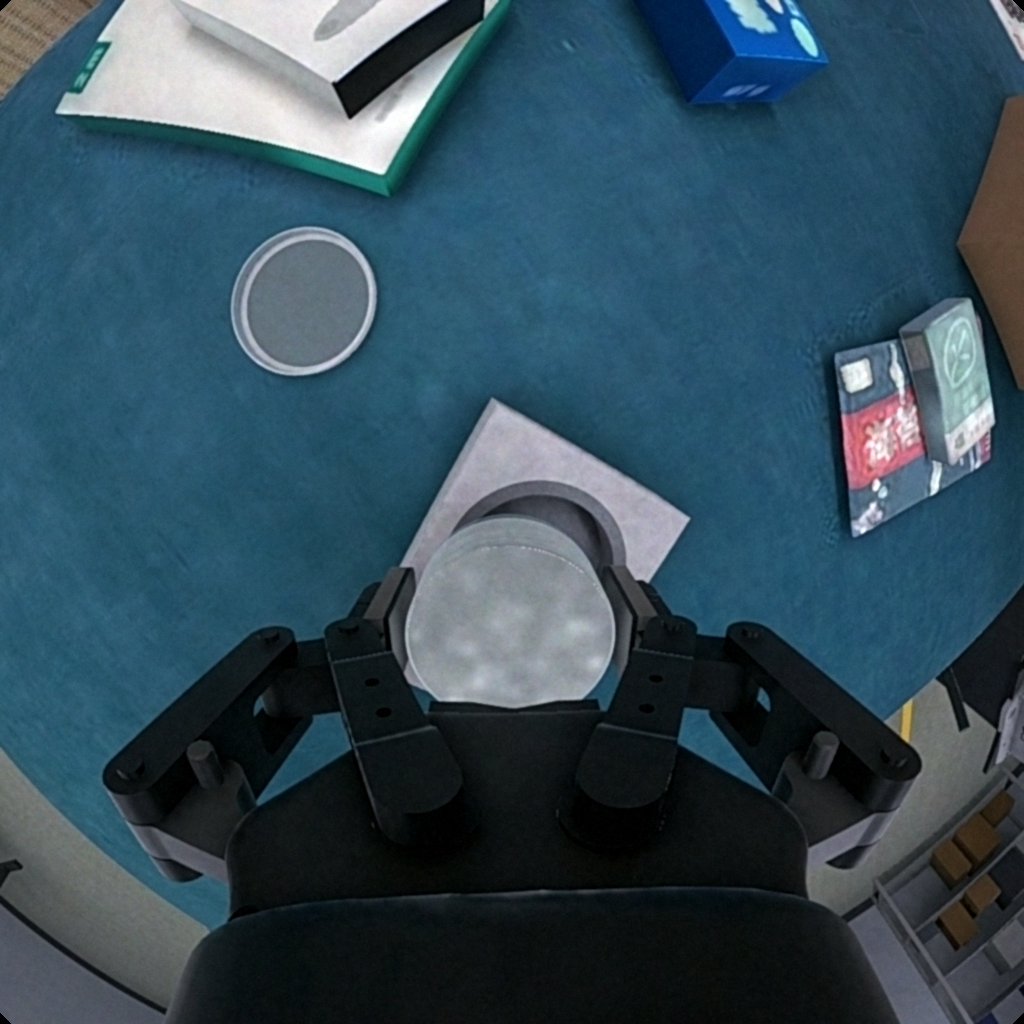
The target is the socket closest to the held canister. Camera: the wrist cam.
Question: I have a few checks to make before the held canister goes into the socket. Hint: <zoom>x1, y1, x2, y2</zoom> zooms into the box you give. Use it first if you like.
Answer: <zoom>320, 350, 750, 780</zoom>
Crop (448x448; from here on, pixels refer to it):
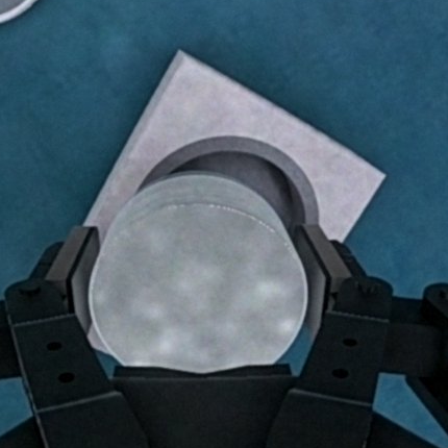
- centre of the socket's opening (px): (225, 231)
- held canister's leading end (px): (196, 257)
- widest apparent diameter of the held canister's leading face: 178 px
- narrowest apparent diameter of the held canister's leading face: 161 px
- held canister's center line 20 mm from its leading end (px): (197, 287)
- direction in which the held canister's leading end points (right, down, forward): [-0.03, -0.26, 0.97]
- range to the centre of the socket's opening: 17.9 cm
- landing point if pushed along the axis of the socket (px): (191, 233)
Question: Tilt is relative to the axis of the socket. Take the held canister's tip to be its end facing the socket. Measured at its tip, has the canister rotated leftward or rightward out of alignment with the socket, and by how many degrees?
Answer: Rightward, 3°
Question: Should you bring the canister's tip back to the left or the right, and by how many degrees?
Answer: The left, 3°
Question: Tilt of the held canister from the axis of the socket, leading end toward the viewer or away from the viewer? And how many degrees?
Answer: 3° away
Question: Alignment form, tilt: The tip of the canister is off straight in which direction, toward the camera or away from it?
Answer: The tip is off straight by 3° away from the camera.
